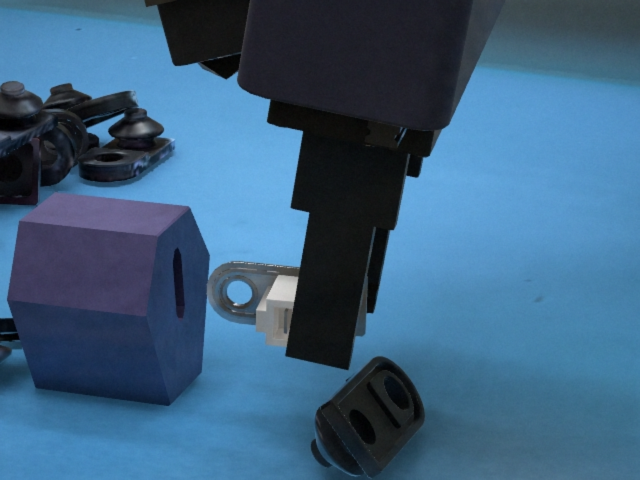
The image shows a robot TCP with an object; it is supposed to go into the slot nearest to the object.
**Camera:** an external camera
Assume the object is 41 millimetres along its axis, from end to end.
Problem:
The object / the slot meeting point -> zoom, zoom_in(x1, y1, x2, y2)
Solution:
zoom_in(140, 120, 460, 440)
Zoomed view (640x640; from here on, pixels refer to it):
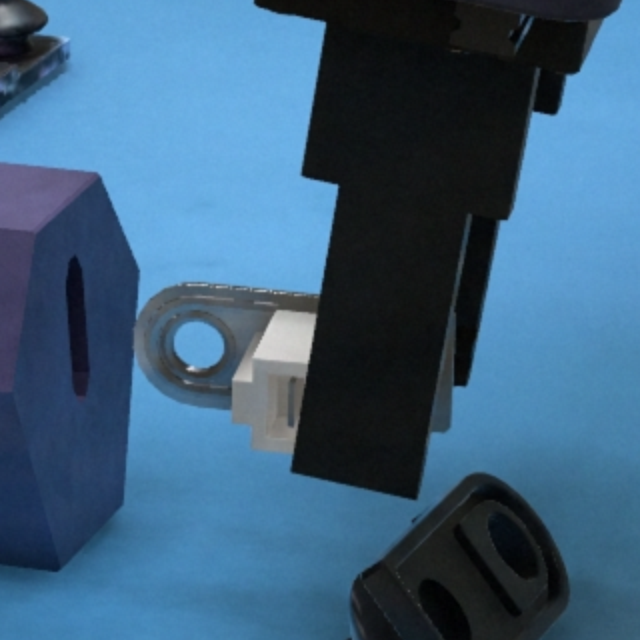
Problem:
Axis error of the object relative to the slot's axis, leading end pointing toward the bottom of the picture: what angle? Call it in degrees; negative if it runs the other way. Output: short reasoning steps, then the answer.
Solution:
Leading end at (133, 338)
30 mm back along its center line: (367, 362)
If it were straight, that would be at (355, 363)
The difference has a component of 2.7 px toward the top of the picture
At about 8.03 px/mm, that's 2.7 / 8.03 = 0.3 mm
Its back end leans asin(0.3 / 30) = 1° that way, so its leading end points toward the bottom of the picture
Answer: 1
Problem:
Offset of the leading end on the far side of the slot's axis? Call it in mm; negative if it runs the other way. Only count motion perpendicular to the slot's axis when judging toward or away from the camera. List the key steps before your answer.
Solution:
Leading end at (133, 338), slot at (77, 329)
Gap along the axis ≈ 7.8 mm
Pushed straight in, it lands at (77, 331)
Its miss has a component of 0.2 px to the far side
Scale that way ≈ 3.15 px/mm
Offset = 0.2 / 3.15 = 0.1 mm
Answer: 0.1
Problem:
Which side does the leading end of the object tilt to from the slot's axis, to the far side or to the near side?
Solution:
near side
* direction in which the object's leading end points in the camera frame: [-0.98, -0.10, 0.16]
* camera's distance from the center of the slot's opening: 63.4 cm
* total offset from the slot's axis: 0.3 mm
